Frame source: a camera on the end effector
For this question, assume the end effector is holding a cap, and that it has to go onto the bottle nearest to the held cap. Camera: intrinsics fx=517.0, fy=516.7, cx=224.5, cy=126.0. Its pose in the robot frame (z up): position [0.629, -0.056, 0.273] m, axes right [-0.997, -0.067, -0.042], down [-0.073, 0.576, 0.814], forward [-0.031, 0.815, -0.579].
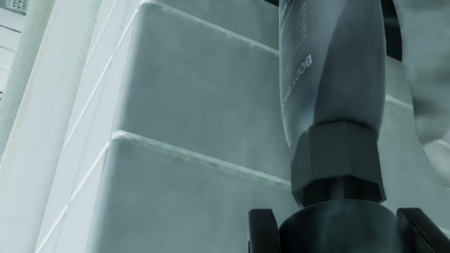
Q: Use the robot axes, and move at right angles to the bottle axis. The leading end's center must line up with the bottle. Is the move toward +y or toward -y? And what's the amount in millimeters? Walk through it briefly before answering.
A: Move to the right ≈ 1.9 mm, along [-0.96, -0.28, 0.00]
Move further from the camera ≈ 10.1 mm, along [-0.28, 0.96, 0.00]
y: 1.9 × -0.28 + 10.1 × 0.96 = 9.2 mm
=> +y, 9.2 mm
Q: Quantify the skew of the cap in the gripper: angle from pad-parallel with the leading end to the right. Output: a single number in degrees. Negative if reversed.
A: -1
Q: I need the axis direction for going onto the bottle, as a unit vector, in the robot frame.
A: [0.00, 0.00, -1.00]
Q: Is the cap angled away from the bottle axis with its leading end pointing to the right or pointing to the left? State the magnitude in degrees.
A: Left, 3 degrees
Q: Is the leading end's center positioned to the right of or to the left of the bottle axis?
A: Left
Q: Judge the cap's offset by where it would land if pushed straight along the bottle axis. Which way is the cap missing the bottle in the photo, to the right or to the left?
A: It's missing it to the left.
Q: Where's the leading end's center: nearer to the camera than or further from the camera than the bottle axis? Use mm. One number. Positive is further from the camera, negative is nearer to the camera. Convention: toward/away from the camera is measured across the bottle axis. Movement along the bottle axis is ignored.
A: -10.1
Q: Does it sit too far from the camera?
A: No.
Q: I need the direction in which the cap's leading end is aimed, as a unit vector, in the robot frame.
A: [0.05, 0.02, -1.00]
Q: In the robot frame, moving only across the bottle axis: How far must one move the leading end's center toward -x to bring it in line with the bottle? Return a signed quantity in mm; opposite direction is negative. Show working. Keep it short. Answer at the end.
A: Move to the right ≈ 1.9 mm, along [-0.96, -0.28, 0.00]
Move further from the camera ≈ 10.1 mm, along [-0.28, 0.96, 0.00]
x: 1.9 × -0.96 + 10.1 × -0.28 = -4.7 mm
=> 4.7
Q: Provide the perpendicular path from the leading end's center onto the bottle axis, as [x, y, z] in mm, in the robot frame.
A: [-4.6, 9.2, 0.0]
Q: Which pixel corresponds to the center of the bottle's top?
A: (339,196)
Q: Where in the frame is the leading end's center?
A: (336,225)
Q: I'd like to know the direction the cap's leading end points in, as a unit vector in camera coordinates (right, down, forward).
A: [-0.01, -0.81, 0.59]
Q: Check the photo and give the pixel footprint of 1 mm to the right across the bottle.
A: 3.1
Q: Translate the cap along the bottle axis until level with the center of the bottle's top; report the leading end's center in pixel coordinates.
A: (332,182)
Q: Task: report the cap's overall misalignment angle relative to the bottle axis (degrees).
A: 3 degrees
